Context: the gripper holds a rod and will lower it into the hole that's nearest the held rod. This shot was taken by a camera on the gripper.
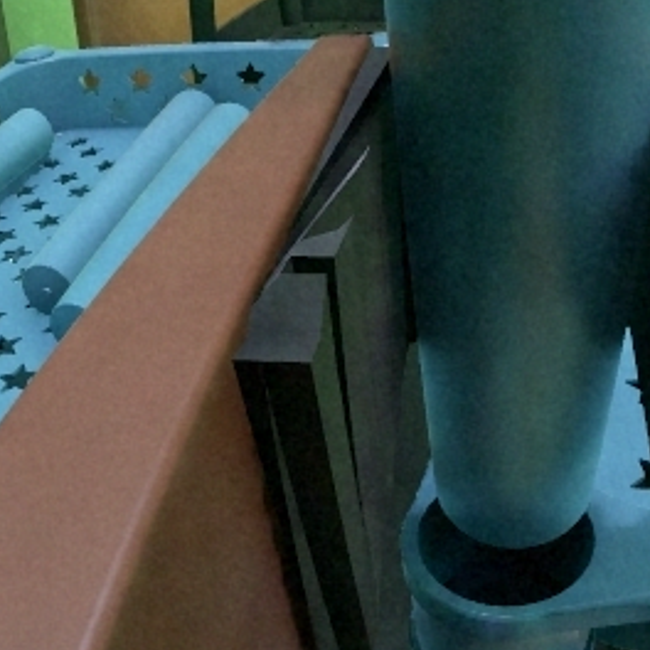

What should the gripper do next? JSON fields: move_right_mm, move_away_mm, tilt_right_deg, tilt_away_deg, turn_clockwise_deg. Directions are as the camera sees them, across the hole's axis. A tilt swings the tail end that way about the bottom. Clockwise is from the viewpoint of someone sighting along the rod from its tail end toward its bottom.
{"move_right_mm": -0.7, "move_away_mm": -5.1, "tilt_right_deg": 0, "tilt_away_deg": 11, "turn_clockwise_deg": 0}
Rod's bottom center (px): (513, 485)
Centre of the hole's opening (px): (506, 534)
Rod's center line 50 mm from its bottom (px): (529, 85)
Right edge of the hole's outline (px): (594, 536)
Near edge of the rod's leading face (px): (511, 553)
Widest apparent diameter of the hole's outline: 176 px
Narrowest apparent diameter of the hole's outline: 131 px
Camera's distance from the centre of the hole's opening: 9.0 cm
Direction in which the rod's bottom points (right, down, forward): [0.01, 0.78, 0.62]
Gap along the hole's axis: 2.7 mm
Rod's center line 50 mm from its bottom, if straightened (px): (527, 39)
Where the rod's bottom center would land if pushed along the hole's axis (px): (513, 501)
